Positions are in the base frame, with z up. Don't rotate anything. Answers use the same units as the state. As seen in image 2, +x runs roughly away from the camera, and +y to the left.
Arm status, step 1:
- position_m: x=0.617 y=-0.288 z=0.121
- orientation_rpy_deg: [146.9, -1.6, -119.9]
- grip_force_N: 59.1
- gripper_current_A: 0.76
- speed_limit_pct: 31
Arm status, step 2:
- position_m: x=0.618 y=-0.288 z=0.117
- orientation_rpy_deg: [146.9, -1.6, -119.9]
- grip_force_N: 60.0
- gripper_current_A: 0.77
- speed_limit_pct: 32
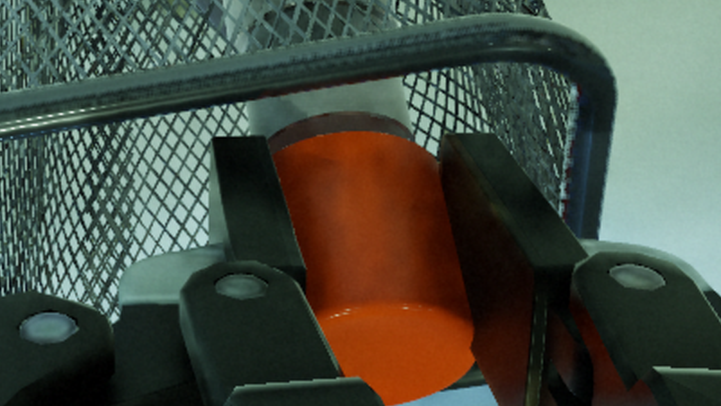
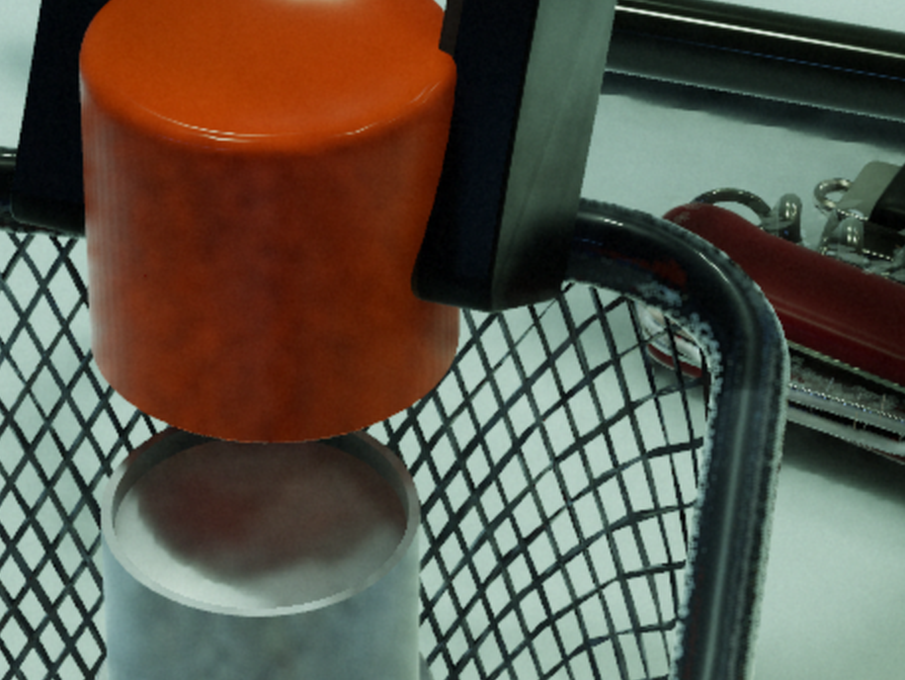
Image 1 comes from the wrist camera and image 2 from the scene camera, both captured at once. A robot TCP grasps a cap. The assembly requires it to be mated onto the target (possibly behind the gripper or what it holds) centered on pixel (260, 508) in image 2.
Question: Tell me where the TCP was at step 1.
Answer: x=0.617 y=-0.288 z=0.121

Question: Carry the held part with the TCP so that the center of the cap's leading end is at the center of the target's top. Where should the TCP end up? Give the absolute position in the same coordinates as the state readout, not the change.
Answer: x=0.611 y=-0.286 z=0.107

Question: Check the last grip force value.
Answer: 60.0 N

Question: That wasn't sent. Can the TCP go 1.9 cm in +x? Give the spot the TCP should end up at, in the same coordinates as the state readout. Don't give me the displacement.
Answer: x=0.637 y=-0.288 z=0.117
